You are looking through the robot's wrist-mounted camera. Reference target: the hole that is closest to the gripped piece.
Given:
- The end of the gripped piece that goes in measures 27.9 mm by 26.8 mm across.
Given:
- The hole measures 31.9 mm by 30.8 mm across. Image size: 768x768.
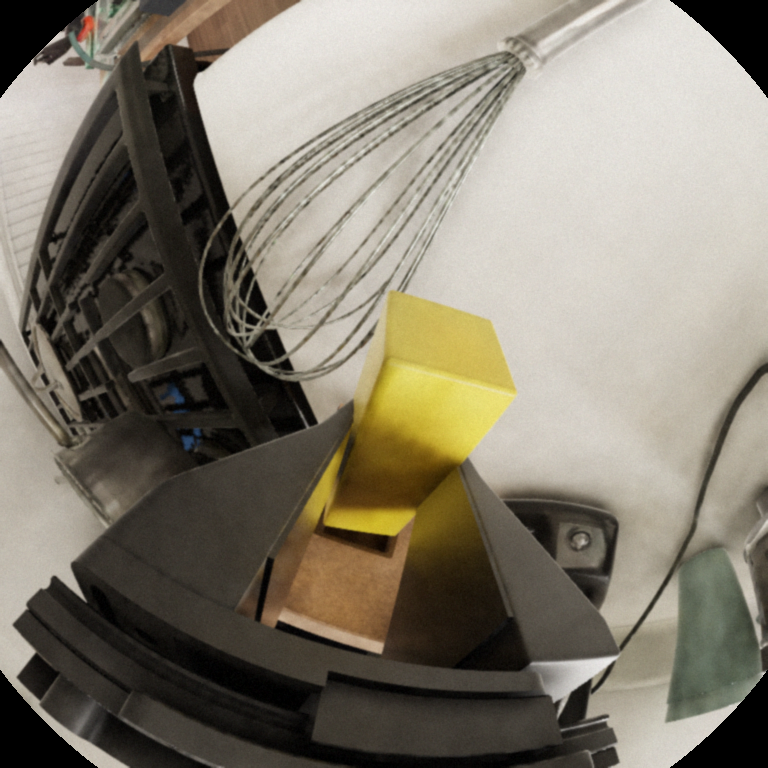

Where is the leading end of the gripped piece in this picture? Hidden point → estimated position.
[362, 500]
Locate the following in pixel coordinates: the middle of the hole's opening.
[361, 513]
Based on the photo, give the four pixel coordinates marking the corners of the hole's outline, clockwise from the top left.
[339, 477], [403, 497], [387, 553], [315, 529]
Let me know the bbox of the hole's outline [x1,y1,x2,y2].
[315, 477, 403, 553]
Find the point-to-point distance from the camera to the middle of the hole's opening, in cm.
15.1 cm
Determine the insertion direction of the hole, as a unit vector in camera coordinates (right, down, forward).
[-0.18, 0.79, 0.59]
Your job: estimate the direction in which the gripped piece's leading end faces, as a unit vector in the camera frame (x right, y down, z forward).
[-0.28, 0.68, 0.67]
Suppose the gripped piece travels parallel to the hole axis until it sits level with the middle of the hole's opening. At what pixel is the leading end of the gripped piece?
[356, 523]
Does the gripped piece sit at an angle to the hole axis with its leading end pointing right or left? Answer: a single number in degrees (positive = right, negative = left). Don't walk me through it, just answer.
-7
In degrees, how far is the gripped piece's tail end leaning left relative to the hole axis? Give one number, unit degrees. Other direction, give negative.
-7
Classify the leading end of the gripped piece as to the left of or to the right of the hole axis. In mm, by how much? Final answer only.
Left, 1.2 mm
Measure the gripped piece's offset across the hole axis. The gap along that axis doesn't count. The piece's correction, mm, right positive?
1.2 mm
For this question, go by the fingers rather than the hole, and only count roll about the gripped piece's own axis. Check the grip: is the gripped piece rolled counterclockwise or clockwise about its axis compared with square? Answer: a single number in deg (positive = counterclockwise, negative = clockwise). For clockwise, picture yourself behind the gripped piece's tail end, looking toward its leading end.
10
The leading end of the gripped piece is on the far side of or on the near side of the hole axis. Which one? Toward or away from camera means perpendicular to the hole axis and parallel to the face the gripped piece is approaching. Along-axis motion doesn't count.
Near side
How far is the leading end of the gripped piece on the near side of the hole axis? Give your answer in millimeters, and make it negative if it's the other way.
5.6
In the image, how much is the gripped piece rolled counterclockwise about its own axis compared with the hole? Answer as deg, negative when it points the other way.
14
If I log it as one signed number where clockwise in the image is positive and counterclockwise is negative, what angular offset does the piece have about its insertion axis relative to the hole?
-14°
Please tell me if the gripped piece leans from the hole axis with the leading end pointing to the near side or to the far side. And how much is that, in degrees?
Far side, 7 deg
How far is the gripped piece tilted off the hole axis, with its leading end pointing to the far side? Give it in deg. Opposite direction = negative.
7
